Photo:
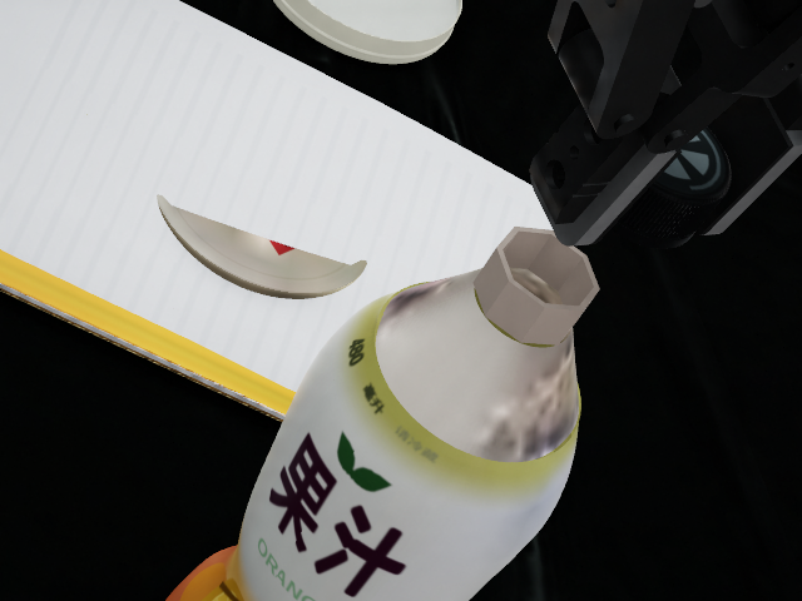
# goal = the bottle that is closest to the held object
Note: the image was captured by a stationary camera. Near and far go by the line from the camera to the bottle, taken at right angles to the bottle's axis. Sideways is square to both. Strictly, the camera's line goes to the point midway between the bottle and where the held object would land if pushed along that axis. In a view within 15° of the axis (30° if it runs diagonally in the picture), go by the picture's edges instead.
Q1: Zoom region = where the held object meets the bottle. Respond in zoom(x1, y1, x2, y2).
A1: zoom(340, 0, 680, 340)
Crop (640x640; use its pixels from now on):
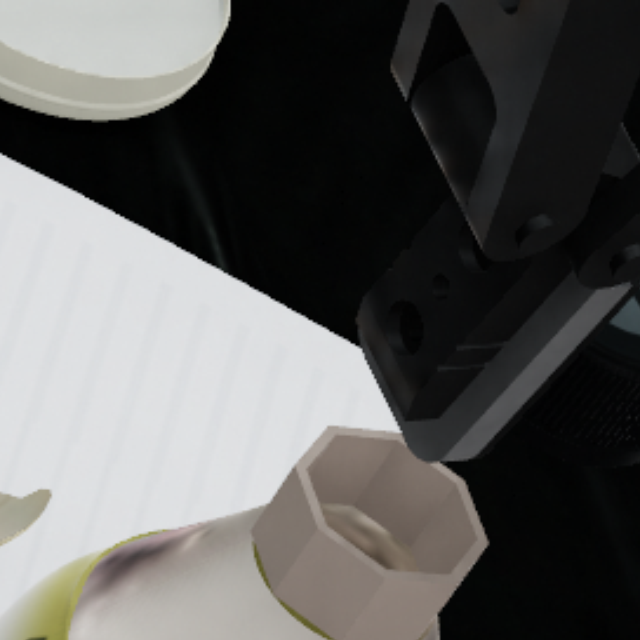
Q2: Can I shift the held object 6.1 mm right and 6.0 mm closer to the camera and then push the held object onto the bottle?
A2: Not yet. That move goes the wrong way. Swing the held object's rear end 2 degrees left, pivoting on its leading end. Move the held object 6.1 mm left and 6.0 mm closer to the camera. Then slide it straight on.
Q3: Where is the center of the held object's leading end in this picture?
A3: (553, 362)
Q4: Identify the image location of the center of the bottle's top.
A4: (392, 503)
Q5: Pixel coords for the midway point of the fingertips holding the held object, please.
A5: (558, 356)
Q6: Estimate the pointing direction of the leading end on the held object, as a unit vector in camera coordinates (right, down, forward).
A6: [-0.43, 0.61, 0.67]
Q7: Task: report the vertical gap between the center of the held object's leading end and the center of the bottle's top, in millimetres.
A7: 26.3
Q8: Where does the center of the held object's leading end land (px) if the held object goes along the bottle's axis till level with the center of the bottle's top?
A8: (451, 507)
